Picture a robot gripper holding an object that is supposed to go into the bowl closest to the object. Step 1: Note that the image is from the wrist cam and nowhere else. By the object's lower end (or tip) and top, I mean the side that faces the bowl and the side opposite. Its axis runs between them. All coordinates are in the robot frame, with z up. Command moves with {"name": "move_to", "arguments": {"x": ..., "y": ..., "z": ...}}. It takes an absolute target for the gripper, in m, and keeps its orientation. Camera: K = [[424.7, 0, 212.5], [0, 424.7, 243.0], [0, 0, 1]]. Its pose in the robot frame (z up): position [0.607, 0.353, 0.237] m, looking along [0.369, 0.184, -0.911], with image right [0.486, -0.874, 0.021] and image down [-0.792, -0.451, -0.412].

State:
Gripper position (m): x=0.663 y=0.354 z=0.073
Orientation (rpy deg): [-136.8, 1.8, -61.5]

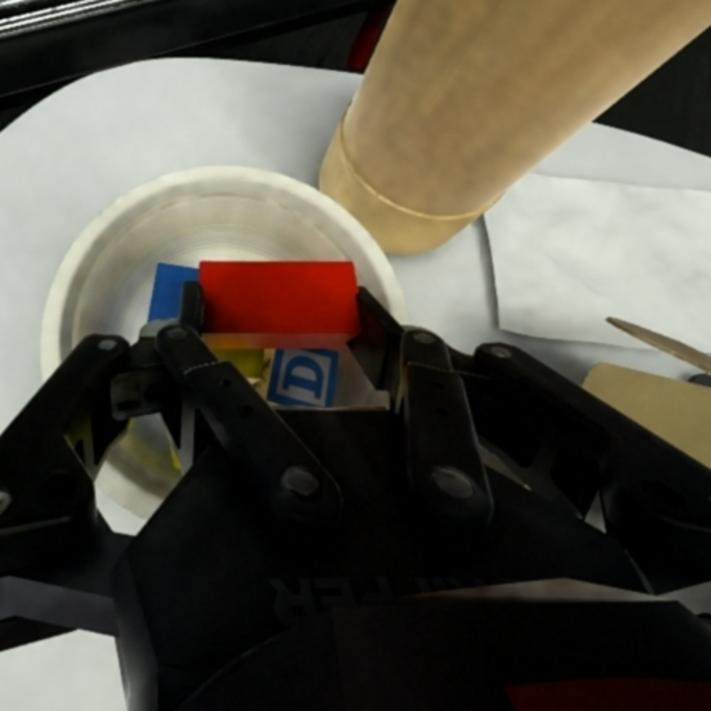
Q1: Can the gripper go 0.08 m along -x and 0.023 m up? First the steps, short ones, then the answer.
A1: Now at x=0.663 y=0.354 z=0.073
Move by x=-0.080 y=0.000 z=0.023
x: 0.663 - 0.080 = 0.583
y: 0.354 + 0.000 = 0.354
z: 0.073 + 0.023 = 0.096
Answer: {"name": "move_to", "arguments": {"x": 0.583, "y": 0.354, "z": 0.096}}

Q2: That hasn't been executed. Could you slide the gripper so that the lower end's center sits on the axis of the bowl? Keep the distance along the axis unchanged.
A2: {"name": "move_to", "arguments": {"x": 0.654, "y": 0.368, "z": 0.073}}

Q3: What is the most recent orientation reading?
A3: [-136.8, 1.8, -61.5]
